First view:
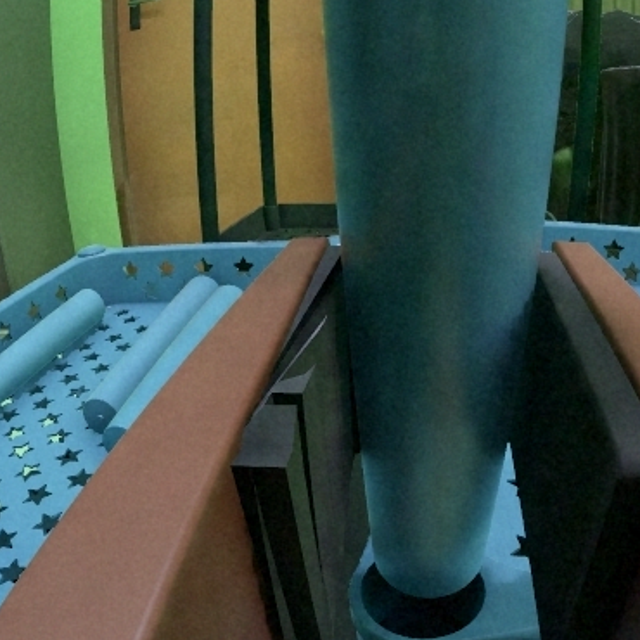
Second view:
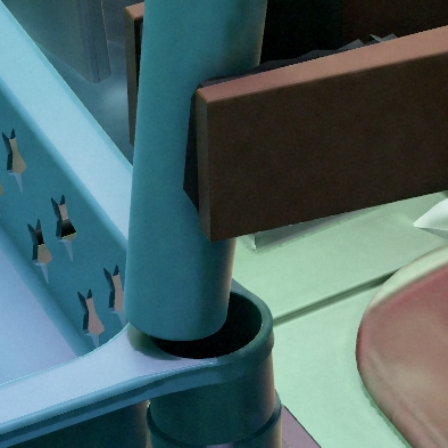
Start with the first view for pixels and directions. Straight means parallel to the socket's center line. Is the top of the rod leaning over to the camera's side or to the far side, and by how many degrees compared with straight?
To the camera's side, 11 degrees.
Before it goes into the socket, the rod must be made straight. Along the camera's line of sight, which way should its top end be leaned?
Away from the camera
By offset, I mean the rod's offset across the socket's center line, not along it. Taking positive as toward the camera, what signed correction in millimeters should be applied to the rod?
+5 mm
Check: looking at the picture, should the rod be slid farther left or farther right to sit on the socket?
Farther left
